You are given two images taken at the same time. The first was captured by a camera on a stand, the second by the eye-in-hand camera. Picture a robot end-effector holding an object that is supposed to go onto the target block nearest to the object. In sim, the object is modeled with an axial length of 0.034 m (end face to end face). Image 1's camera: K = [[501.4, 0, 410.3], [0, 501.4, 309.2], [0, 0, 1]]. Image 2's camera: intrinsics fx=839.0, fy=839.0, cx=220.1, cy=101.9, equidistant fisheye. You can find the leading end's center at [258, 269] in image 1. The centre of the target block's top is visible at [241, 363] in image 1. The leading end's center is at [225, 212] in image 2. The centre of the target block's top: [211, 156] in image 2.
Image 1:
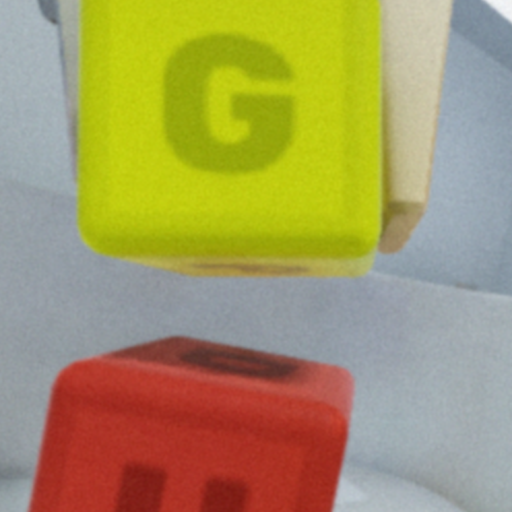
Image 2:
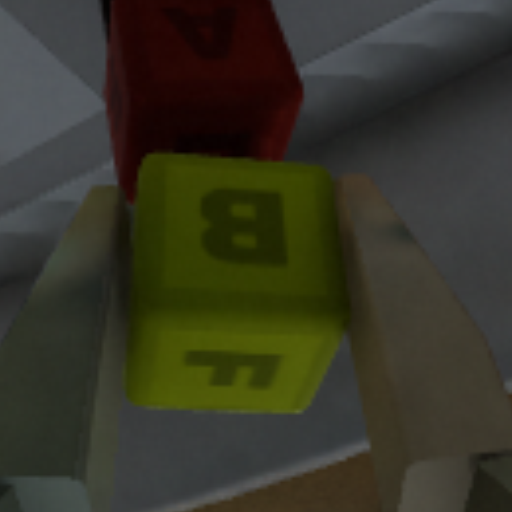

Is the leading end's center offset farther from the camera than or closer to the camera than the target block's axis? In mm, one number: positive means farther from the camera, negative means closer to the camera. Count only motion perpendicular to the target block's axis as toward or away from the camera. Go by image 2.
-0.1

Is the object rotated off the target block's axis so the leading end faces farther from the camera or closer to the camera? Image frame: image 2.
Farther

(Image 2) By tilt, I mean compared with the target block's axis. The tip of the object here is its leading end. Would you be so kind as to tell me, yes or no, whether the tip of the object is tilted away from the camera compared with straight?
Yes

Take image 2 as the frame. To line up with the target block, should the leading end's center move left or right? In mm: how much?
0.1 mm right

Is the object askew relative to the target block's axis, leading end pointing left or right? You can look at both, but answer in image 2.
Right

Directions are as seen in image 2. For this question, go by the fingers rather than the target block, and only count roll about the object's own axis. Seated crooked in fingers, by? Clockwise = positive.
+10°
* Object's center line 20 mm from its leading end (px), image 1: [259, 132]
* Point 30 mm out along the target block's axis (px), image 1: [281, 160]
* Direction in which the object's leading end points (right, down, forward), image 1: [0.00, 1.00, -0.01]
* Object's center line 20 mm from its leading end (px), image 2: [228, 300]
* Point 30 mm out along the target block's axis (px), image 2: [245, 285]
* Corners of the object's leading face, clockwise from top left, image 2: [144, 144], [330, 159], [293, 268], [133, 257]
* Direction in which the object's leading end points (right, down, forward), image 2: [-0.02, -0.68, 0.73]
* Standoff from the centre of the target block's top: 13.9 mm
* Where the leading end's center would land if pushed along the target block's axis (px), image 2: [210, 155]
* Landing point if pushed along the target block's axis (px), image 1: [240, 363]

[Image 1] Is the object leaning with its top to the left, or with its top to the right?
Top to the left
